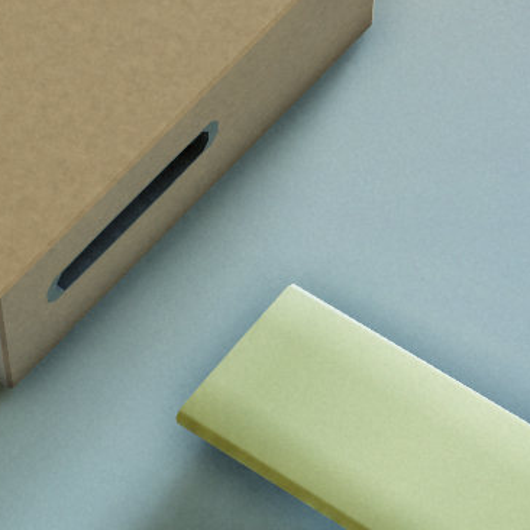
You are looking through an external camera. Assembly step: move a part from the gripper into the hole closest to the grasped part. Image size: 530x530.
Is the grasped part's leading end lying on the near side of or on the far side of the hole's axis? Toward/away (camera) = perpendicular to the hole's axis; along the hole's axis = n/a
Far side
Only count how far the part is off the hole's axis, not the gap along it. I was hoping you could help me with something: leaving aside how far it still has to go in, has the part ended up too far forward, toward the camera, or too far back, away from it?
back
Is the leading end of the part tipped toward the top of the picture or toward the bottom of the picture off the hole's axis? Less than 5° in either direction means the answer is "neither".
Down
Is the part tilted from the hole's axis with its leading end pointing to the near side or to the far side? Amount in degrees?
9° to the far side
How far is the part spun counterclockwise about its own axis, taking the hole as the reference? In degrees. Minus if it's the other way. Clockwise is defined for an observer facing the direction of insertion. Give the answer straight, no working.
-5
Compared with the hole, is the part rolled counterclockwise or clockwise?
Clockwise
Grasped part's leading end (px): [235, 352]
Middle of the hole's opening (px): [133, 211]
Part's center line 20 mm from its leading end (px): [354, 425]
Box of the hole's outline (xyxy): [55, 124, 208, 298]
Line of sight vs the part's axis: 67°
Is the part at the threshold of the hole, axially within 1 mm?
No
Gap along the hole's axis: 0.0211 m
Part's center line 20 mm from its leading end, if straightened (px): [347, 447]
